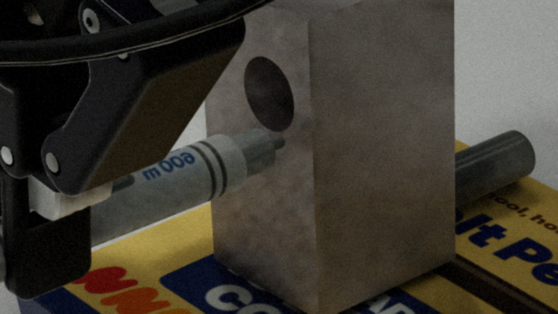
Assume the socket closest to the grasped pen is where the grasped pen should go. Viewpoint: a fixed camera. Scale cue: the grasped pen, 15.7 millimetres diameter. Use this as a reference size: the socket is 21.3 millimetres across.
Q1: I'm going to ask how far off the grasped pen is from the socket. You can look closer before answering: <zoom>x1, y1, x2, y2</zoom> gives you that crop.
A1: <zoom>120, 20, 400, 300</zoom>
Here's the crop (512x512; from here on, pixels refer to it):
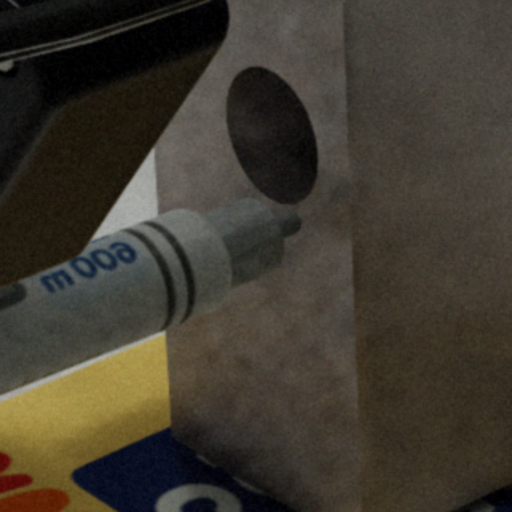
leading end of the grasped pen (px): (299, 220)
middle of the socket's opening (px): (271, 135)
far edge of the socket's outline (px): (234, 151)
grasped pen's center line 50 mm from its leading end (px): (28, 323)
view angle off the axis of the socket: 55.4°
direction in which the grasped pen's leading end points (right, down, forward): [0.76, -0.29, 0.58]
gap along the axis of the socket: 1.6 mm
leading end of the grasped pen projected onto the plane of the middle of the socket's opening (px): (307, 216)
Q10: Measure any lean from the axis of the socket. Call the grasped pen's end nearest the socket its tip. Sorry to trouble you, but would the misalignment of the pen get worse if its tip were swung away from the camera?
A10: Yes
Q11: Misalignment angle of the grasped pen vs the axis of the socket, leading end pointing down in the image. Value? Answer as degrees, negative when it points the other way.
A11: 0.4
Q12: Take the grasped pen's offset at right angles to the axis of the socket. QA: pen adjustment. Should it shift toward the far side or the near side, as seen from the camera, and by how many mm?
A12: Far side, 1.1 mm
